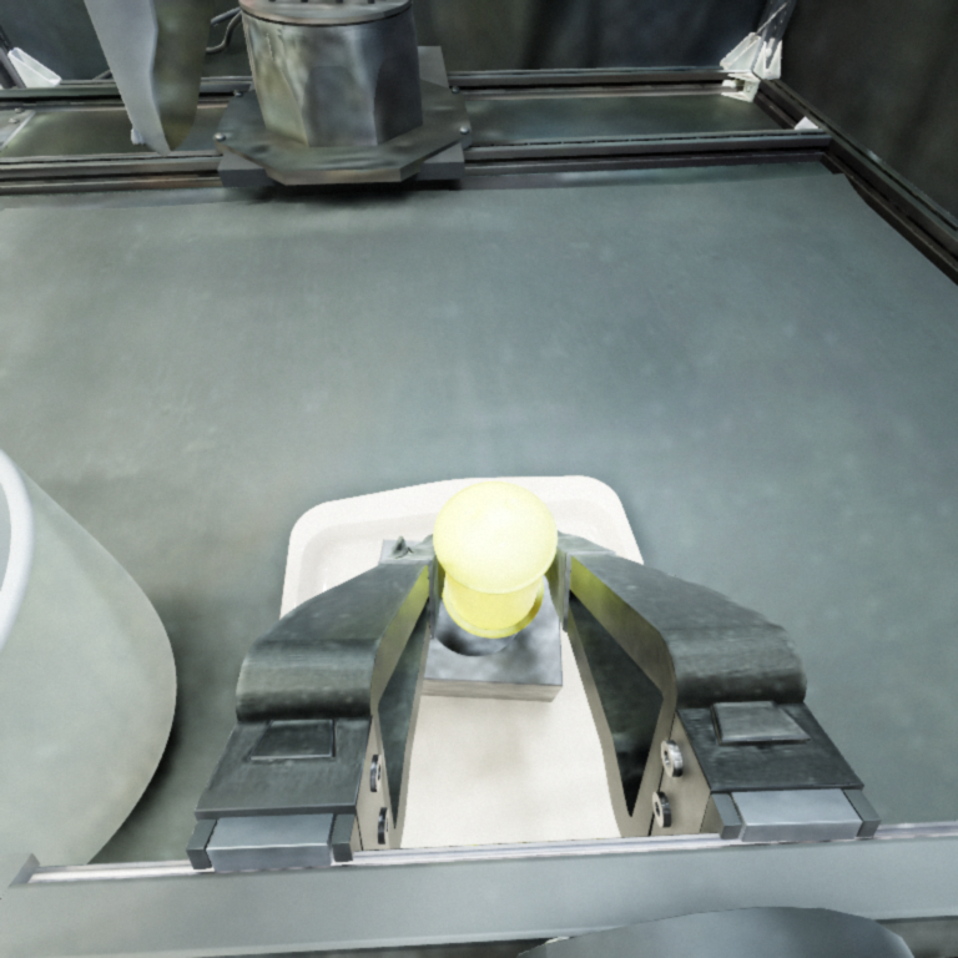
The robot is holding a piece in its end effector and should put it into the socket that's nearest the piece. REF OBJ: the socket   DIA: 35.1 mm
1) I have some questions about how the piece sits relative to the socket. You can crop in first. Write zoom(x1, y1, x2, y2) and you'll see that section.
zoom(390, 440, 650, 700)
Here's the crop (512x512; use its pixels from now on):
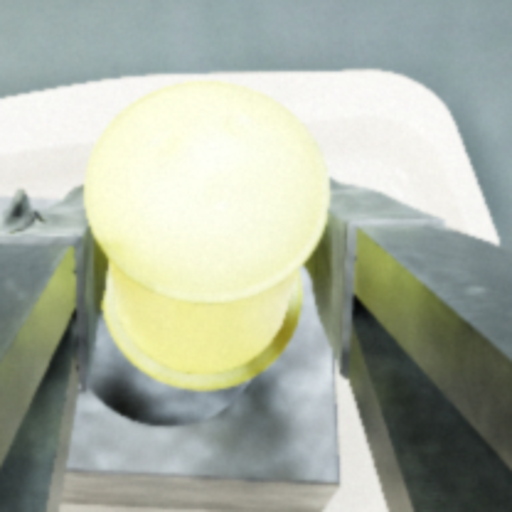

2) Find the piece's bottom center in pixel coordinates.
[201, 289]

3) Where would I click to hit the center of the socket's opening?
[167, 327]

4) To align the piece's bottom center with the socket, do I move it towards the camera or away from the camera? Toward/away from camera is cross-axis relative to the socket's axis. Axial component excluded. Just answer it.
Towards

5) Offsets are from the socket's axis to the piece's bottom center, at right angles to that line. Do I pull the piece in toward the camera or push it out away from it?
Pull it in toward the camera, 1.9 mm.

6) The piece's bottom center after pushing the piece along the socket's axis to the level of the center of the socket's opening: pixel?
[198, 319]

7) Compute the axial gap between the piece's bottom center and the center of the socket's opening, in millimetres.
14.2

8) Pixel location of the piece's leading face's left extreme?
[102, 283]

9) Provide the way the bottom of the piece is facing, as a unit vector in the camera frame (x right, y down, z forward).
[0.00, 0.53, 0.85]

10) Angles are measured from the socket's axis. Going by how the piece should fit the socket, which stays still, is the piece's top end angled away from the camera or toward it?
The top end is angled 2 degrees toward the camera.

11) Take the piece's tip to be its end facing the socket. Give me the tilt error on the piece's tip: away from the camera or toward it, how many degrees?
Away from the camera, 2°
